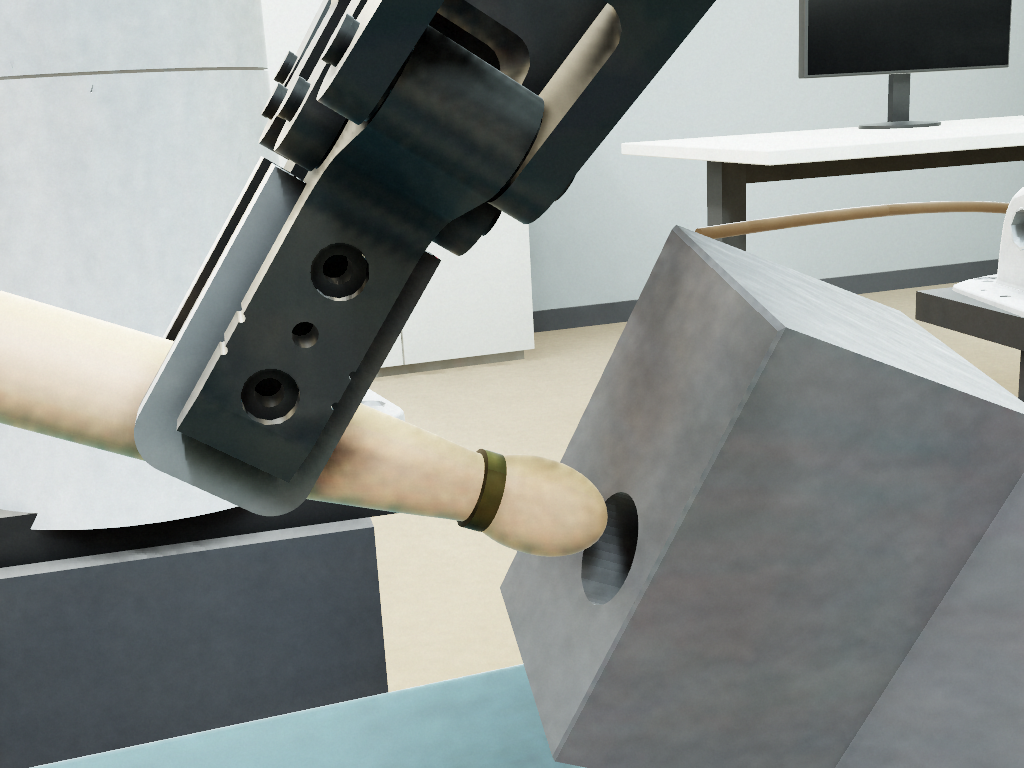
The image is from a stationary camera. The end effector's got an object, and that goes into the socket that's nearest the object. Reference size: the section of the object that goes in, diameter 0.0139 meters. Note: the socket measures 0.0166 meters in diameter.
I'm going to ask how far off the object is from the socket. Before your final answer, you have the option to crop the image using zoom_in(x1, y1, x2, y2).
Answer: zoom_in(320, 350, 730, 760)
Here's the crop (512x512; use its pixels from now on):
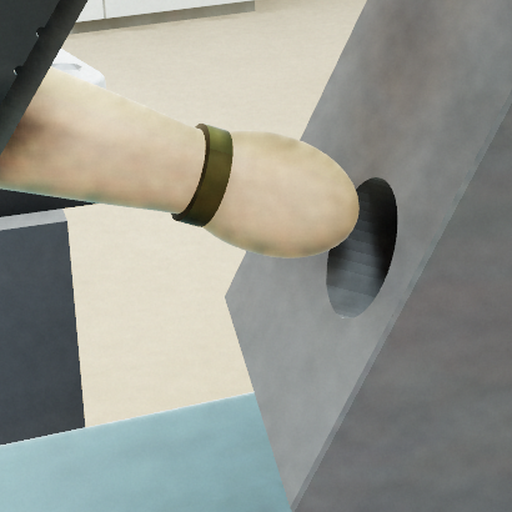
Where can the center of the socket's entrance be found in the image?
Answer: [360, 247]
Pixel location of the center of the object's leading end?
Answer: [353, 217]
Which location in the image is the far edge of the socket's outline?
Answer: [331, 238]
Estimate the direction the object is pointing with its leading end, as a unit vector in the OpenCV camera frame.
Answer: [0.90, 0.28, 0.32]
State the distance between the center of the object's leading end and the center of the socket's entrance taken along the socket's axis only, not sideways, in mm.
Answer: 1 mm
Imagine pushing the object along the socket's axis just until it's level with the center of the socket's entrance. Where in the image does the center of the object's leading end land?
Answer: [363, 220]
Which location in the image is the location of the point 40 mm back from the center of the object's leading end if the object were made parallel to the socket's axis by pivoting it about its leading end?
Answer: [25, 126]
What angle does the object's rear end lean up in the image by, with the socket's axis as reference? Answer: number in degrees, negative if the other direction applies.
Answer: 0
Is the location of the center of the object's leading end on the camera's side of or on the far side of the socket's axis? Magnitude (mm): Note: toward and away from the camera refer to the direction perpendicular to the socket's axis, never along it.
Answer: Far side, 1 mm
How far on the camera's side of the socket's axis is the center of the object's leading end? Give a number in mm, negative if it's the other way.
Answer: -1
